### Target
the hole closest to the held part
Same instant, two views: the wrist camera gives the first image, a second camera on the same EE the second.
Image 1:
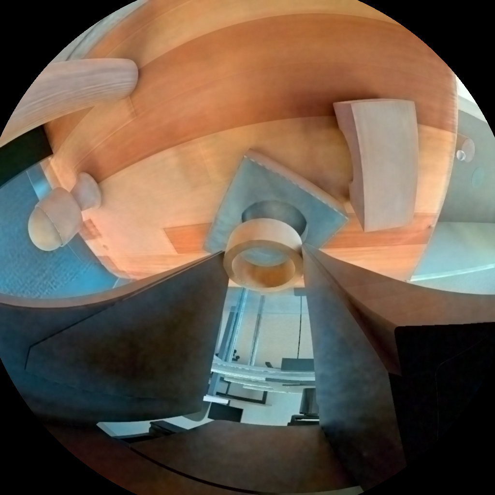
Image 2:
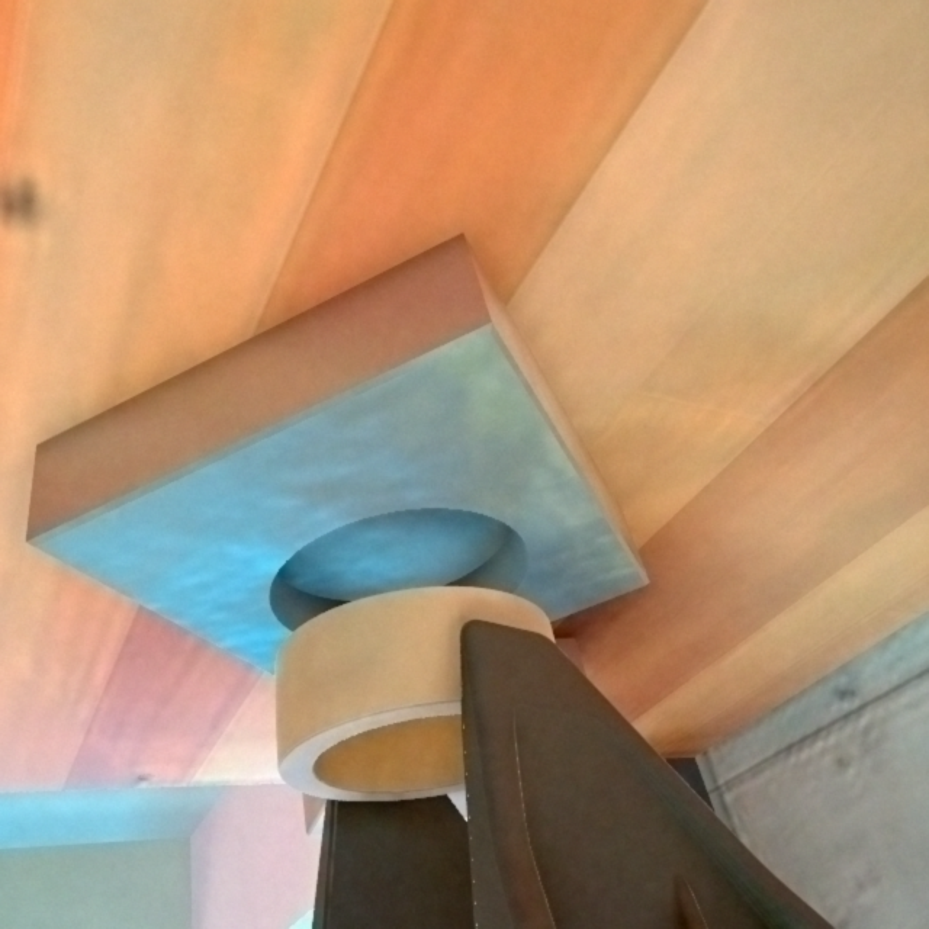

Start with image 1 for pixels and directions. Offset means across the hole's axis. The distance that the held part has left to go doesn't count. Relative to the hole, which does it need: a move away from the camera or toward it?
toward
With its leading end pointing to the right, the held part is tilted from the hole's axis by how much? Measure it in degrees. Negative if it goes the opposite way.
-4
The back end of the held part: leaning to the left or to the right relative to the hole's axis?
Right
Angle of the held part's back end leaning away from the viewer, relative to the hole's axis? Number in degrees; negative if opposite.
1
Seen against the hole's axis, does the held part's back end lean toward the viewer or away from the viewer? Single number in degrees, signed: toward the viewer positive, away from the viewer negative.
-1
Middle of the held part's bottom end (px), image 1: [265, 248]
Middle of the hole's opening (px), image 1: [272, 230]
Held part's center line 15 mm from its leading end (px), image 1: [263, 270]
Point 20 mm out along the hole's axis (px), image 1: [269, 255]
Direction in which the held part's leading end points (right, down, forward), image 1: [0.13, -0.70, 0.70]
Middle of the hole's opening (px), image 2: [402, 585]
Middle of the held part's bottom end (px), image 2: [415, 651]
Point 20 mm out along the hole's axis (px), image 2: [424, 705]
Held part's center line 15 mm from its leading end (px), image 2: [428, 755]
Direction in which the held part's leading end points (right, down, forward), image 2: [-0.15, -0.81, 0.57]
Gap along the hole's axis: 1.32 cm
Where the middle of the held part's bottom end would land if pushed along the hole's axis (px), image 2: [401, 573]
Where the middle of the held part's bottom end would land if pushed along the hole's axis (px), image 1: [267, 232]
